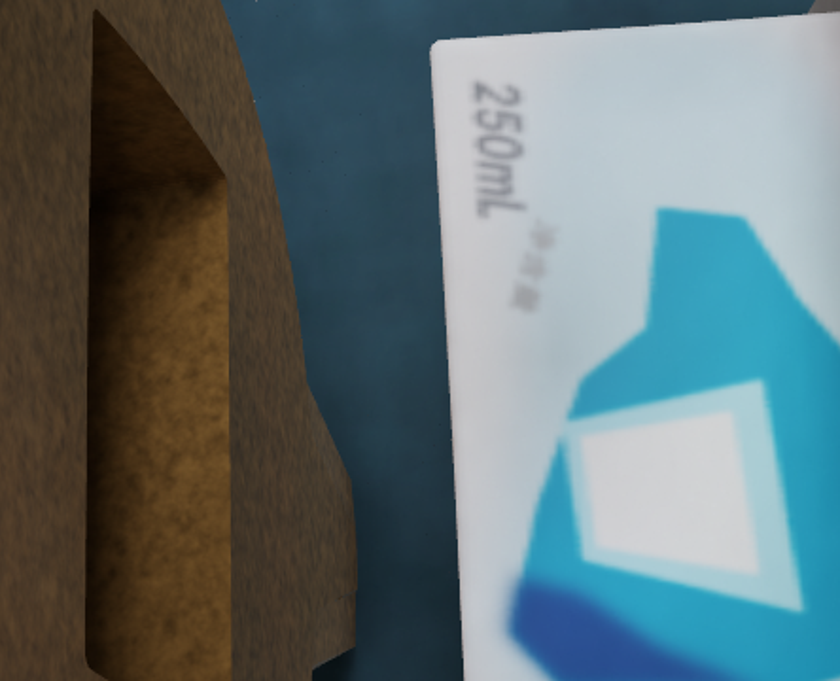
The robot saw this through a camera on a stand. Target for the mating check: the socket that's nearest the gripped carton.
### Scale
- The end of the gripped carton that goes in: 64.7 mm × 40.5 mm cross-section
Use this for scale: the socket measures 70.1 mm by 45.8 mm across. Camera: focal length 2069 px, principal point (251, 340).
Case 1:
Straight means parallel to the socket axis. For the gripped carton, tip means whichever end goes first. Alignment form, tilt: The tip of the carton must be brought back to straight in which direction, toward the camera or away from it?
The tip must be brought back 10° away from the camera.
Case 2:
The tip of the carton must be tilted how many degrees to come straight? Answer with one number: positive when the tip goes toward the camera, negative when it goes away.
-10°
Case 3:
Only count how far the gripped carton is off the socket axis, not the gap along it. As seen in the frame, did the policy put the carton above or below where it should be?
Below
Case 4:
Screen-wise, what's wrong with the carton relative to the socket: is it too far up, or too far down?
It's too far down on the screen.
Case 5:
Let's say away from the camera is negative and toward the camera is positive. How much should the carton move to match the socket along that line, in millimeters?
-6 mm
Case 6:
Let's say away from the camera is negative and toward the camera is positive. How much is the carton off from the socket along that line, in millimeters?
+6 mm
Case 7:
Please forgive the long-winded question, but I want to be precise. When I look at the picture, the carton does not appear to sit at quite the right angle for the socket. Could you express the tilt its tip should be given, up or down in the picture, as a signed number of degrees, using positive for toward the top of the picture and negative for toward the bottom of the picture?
-3°
